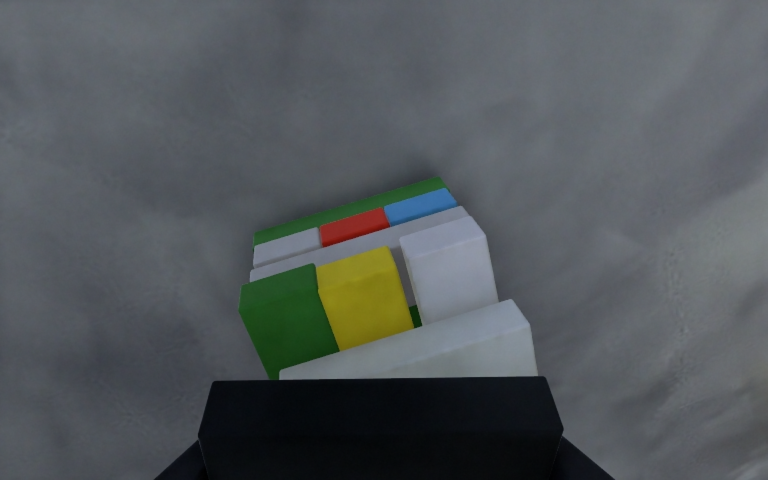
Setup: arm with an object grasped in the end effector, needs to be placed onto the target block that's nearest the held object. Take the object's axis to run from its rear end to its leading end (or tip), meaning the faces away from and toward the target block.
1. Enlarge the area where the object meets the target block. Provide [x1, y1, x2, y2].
[110, 20, 570, 480]
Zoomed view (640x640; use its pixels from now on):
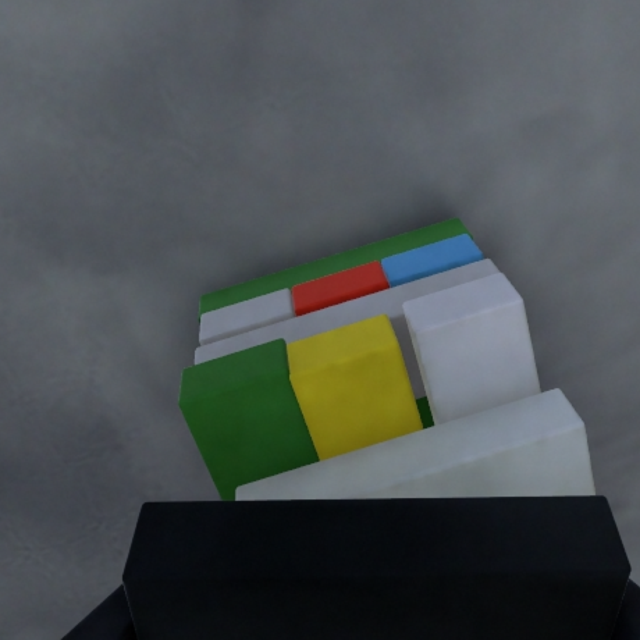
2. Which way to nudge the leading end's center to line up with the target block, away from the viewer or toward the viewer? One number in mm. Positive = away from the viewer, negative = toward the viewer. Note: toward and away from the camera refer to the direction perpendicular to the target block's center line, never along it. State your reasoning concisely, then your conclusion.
Leading end at (375, 544), target block at (358, 403)
Gap along the axis ≈ 27.6 mm
Pushed straight on, it lands at (345, 414)
Its miss has a component of 7.7 px away from the viewer
Scale that way ≈ 5.76 px/mm
Offset = 7.7 / 5.76 = 1.3 mm
=> -1.3
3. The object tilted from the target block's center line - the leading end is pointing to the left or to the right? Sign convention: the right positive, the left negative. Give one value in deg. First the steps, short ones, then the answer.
Leading end at (375, 544)
10 mm back along its center line: (378, 621)
If it were straight, that would be at (391, 610)
The difference has a component of 15.0 px to the left
At about 9.59 px/mm, that's 15.0 / 9.59 = 1.6 mm
Its rear end leans asin(1.6 / 10) = 9° that way, so its leading end points to the right
=> 9
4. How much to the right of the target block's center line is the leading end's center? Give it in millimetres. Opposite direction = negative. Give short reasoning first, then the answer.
Leading end at (375, 544), target block at (358, 403)
Gap along the axis ≈ 27.6 mm
Pushed straight on, it lands at (345, 414)
Its miss has a component of 14.8 px to the left
Scale that way ≈ 6.88 px/mm
Offset = 14.8 / 6.88 = 2.2 mm
=> -2.2
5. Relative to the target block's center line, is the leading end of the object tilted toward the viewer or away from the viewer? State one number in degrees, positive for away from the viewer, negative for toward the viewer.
-7
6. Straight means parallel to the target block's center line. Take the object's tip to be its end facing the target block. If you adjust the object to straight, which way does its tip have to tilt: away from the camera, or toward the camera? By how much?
Away from the camera, 7 degrees
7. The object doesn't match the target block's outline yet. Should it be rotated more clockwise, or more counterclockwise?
It should be rotated more counterclockwise.
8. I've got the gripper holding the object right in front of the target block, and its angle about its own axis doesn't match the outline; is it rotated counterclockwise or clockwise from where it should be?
It's rotated 15° clockwise from where it should be.
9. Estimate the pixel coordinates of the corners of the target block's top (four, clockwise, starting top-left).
(286, 375), (400, 340), (425, 429), (318, 462)
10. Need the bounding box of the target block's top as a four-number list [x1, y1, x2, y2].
[286, 340, 425, 462]
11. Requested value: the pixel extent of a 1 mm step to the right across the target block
6.9
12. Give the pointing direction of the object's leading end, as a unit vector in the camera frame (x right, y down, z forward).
[-0.03, -0.57, 0.82]
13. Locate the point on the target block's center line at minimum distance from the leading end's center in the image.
(391, 531)
